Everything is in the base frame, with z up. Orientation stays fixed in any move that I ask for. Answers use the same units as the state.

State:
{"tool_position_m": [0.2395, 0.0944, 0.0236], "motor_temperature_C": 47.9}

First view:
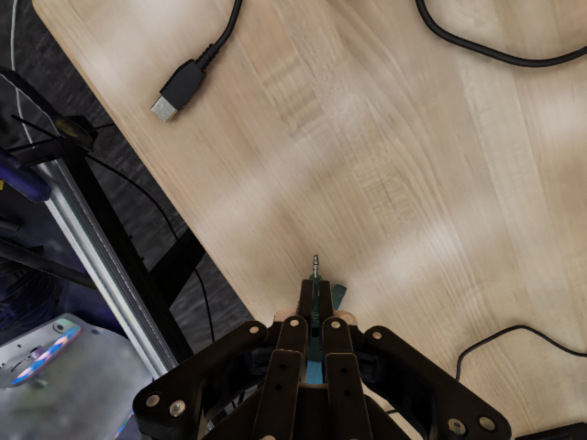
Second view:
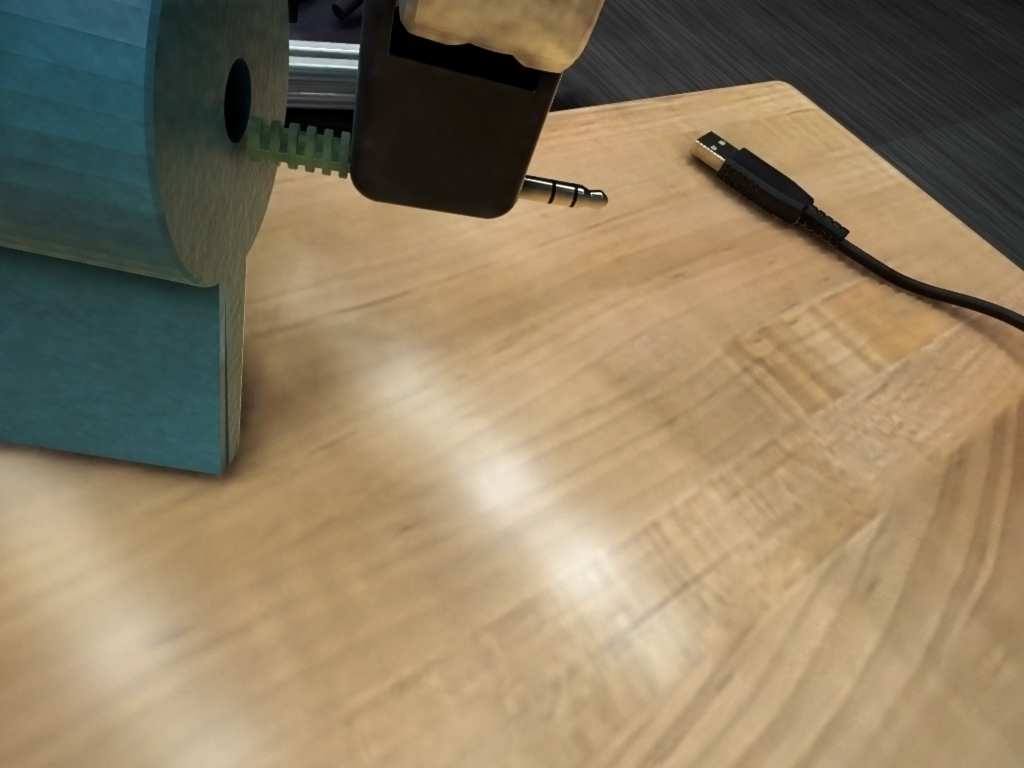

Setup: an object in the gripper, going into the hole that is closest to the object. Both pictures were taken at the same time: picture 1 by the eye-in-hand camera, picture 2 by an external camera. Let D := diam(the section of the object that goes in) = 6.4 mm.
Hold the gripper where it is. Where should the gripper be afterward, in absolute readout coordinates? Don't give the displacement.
[0.2395, 0.0944, 0.0236]
